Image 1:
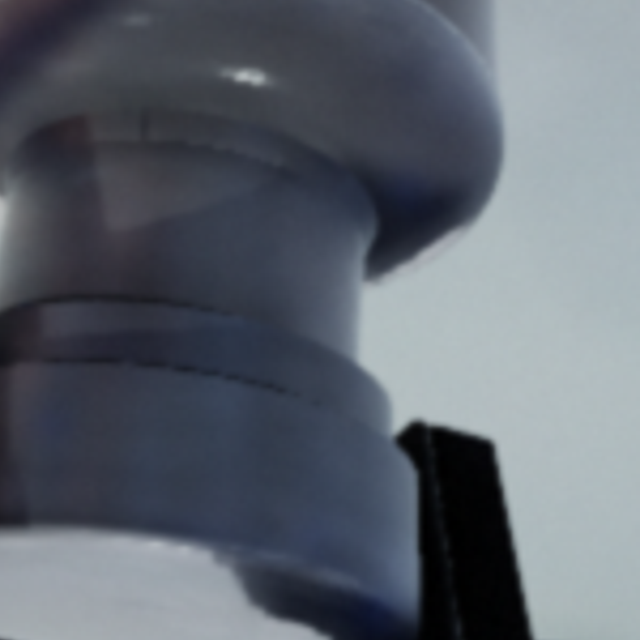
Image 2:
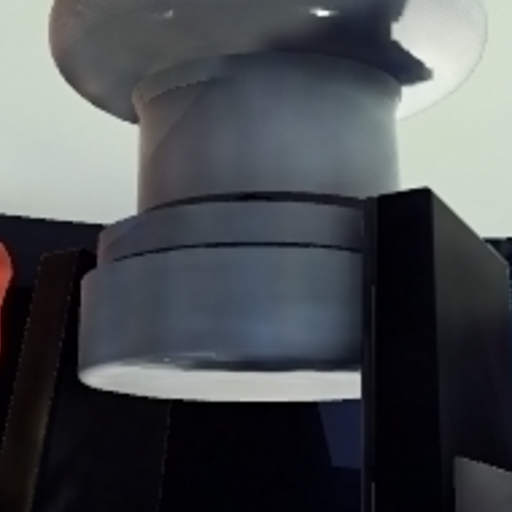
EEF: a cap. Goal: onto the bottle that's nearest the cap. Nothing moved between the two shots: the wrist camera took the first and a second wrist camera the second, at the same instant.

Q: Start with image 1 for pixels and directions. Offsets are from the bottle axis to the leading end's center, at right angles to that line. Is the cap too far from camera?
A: No

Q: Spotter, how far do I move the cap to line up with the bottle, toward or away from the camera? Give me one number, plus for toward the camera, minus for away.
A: -2.6 mm

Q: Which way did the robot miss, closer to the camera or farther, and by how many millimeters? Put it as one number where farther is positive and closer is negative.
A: -2.6 mm

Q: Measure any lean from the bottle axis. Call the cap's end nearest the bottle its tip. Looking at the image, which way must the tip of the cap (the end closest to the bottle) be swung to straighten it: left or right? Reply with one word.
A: right

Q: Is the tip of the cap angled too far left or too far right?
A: Too far left

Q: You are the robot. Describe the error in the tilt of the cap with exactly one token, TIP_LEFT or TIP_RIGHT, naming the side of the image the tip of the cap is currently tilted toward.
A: TIP_LEFT
